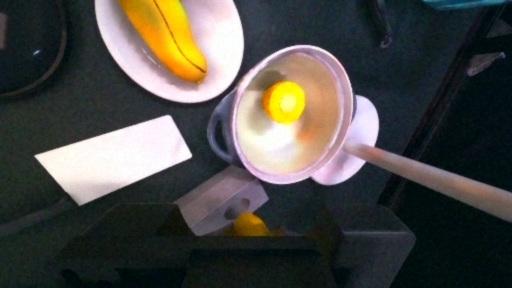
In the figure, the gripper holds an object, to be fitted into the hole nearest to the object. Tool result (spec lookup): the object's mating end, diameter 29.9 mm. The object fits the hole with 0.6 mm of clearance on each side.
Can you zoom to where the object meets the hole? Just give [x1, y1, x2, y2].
[170, 170, 270, 270]
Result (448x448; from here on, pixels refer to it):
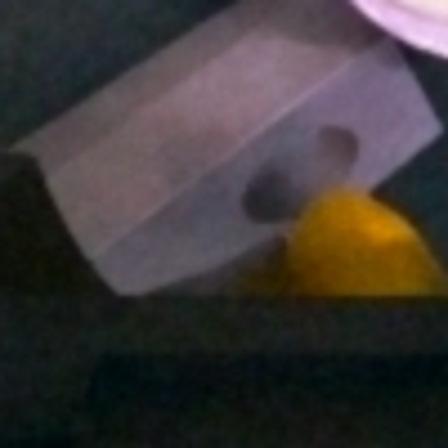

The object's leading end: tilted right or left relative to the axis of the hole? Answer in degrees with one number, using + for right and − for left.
12

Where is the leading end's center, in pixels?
x=328, y=196

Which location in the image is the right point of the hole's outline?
x=358, y=138

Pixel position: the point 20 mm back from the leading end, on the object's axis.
x=355, y=284

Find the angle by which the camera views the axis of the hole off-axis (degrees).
59°

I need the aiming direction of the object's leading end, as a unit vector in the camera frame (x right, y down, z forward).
[-0.33, -0.56, 0.76]

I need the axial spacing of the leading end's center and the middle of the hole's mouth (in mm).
9.7 mm

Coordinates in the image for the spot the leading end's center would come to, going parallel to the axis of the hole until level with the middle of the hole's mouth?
x=310, y=163
